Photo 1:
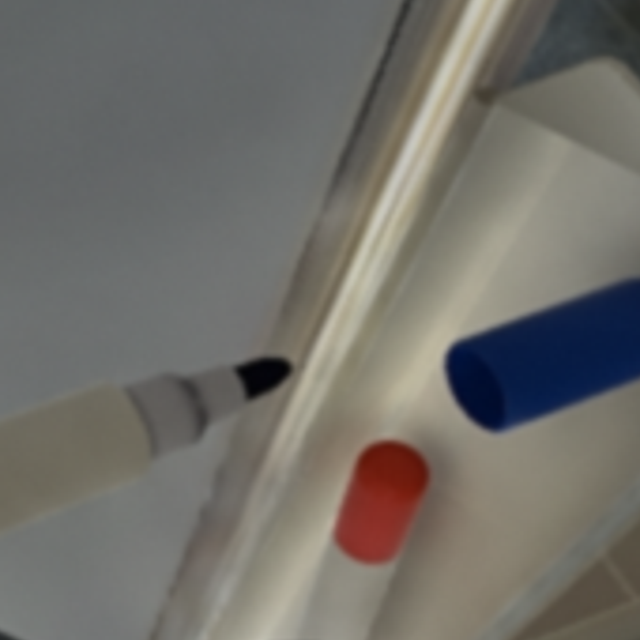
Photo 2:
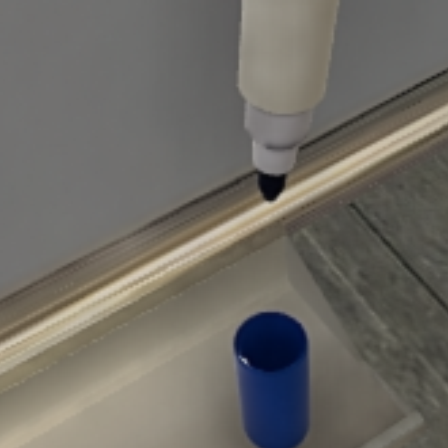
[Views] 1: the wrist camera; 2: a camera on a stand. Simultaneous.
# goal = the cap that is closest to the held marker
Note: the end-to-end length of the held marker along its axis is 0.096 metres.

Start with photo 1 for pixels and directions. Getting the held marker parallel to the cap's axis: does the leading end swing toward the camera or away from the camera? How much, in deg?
toward, 6 deg
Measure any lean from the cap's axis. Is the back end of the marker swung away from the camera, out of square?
No
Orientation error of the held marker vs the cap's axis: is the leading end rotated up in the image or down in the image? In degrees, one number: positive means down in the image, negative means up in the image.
1
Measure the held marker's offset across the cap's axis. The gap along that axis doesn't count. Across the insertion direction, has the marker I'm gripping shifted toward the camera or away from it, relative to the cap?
It has shifted toward the camera.
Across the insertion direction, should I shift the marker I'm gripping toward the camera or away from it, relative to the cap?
I should shift it away from the camera.
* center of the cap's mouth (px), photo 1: (476, 387)
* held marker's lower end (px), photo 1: (290, 365)
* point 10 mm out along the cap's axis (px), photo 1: (393, 421)
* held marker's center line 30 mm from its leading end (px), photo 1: (39, 460)
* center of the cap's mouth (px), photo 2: (270, 341)
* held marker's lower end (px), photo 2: (269, 199)
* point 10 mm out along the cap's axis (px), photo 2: (268, 299)
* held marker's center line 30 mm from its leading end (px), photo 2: (287, 22)
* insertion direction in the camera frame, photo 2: [0.08, 0.75, 0.65]
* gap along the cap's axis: 19 mm
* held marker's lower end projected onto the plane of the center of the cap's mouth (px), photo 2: (273, 282)
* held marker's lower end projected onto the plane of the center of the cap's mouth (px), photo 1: (447, 301)
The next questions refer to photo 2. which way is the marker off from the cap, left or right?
right
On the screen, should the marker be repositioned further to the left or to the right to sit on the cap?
It should be repositioned further to the left.
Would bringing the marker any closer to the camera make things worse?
No
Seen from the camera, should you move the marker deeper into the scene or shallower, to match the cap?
Shallower
